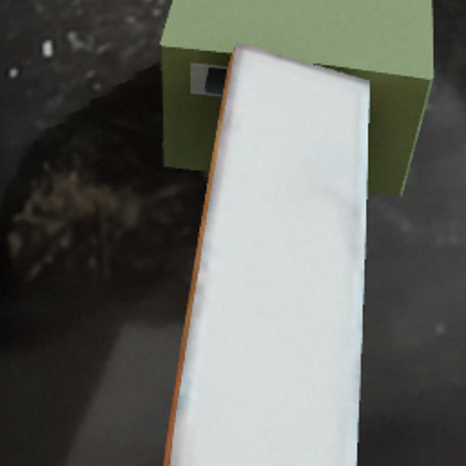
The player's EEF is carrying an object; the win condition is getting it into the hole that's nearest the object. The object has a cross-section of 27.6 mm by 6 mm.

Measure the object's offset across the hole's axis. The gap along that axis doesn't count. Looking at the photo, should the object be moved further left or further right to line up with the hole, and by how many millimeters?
Further left, 5 mm

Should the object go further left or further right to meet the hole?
left

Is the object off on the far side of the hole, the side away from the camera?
No

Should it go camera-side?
No.

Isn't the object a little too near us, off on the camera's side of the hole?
Yes

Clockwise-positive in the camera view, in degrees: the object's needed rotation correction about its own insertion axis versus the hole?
-13°
